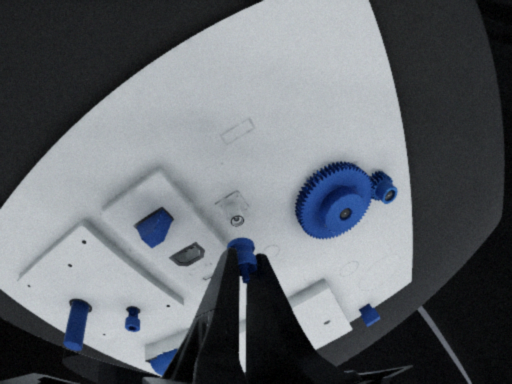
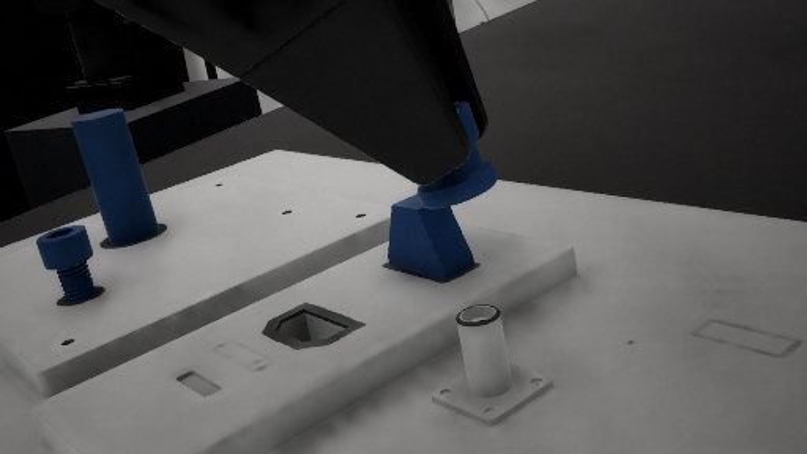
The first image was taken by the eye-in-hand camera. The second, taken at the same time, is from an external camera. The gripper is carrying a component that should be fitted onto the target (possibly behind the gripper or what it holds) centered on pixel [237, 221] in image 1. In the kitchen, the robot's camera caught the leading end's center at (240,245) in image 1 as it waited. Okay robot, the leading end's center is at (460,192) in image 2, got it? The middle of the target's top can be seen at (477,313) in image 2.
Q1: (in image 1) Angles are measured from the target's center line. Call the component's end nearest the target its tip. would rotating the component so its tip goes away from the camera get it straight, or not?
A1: yes

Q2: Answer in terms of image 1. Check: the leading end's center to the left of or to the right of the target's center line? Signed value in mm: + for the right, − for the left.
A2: -2.7

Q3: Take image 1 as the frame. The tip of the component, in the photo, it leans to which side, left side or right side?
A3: right

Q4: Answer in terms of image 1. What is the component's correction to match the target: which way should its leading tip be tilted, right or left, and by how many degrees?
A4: Left, 6.3 degrees

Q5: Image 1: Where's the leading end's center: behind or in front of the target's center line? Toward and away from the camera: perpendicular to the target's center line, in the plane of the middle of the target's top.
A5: In front
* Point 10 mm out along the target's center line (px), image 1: (240,231)
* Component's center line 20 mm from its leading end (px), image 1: (245,277)
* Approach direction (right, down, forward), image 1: [-0.25, -0.50, 0.83]
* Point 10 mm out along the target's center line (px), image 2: (469,264)
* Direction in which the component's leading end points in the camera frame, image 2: [0.35, 0.90, 0.26]
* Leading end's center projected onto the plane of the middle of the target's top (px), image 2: (480,305)
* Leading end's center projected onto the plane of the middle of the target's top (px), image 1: (232,220)

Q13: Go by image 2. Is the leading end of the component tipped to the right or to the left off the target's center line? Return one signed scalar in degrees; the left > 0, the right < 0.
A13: -9.8

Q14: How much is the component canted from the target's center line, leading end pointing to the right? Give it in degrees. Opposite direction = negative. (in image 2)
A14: 9.8

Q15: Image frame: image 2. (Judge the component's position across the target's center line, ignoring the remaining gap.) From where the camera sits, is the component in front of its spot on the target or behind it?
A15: behind

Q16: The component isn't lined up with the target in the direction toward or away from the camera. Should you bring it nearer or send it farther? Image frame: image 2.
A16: Nearer
